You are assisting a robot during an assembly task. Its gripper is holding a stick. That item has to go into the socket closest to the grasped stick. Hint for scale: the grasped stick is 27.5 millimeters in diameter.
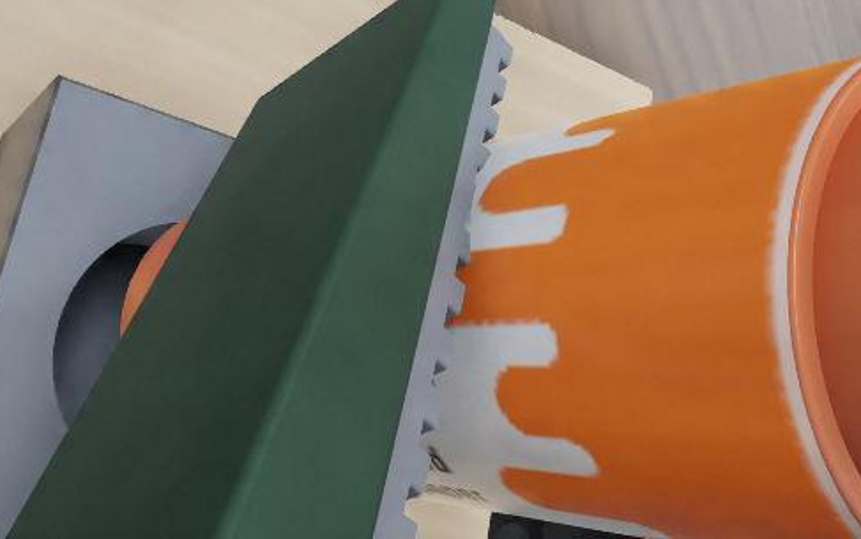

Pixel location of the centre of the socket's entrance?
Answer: (191, 359)

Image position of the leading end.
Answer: (237, 332)

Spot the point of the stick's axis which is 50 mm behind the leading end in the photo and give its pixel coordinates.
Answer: (570, 322)

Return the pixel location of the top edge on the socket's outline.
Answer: (188, 221)

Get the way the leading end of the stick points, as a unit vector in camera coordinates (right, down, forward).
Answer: [-0.52, 0.12, 0.85]

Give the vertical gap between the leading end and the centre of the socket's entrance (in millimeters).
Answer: 6.4 mm

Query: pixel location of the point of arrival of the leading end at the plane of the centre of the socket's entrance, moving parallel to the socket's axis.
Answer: (218, 334)

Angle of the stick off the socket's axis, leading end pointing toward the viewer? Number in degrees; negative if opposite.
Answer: 8

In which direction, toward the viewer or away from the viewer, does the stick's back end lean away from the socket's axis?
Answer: Away

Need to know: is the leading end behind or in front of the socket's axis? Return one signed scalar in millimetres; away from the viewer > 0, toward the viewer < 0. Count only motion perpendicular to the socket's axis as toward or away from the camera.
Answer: 3.2

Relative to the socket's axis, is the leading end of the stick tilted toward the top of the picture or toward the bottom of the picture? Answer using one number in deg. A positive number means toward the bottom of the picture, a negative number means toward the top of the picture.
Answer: -1
